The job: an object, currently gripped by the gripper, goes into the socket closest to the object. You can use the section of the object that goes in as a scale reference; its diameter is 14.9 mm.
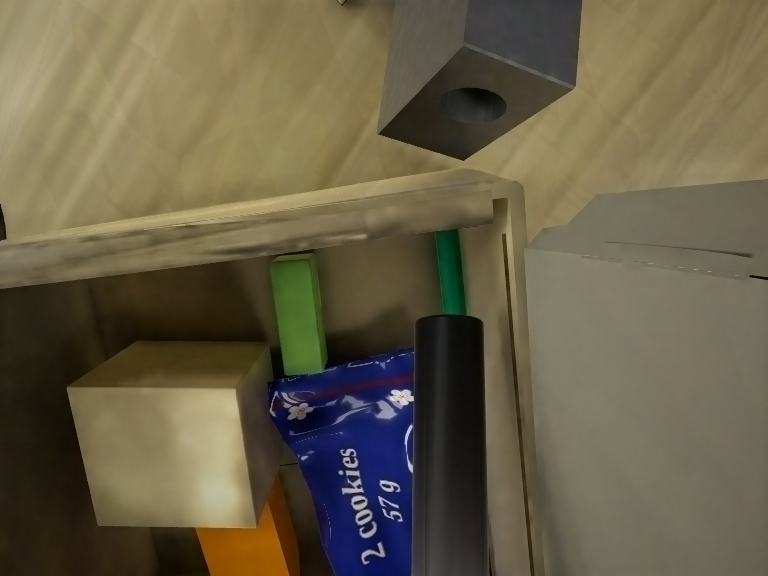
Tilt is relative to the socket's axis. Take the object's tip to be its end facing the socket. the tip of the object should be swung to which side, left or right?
right

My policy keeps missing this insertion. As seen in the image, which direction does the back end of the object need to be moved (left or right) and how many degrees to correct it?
Left, 7 degrees

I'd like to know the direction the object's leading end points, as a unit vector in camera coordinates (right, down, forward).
[0.03, -0.96, 0.26]

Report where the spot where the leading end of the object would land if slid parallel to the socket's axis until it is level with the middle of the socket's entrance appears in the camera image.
[473, 102]

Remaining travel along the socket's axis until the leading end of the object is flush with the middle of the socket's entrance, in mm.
52 mm

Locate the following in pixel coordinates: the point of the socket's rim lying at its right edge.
[506, 109]

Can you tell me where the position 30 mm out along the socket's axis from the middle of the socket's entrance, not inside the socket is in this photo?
[458, 226]

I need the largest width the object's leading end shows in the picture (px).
69

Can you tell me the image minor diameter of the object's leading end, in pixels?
14

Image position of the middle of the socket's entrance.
[471, 106]

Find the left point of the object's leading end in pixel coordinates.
[414, 320]

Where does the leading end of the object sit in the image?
[448, 320]

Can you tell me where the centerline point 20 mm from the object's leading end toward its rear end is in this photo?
[449, 414]

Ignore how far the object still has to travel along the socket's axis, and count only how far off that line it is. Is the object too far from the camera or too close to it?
Too close to the camera, by 2 mm.

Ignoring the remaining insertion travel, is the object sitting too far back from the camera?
No.

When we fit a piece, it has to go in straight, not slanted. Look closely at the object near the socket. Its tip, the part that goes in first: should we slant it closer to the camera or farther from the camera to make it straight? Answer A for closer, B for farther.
A

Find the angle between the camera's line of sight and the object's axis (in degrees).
78

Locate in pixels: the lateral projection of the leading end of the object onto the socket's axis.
[447, 321]
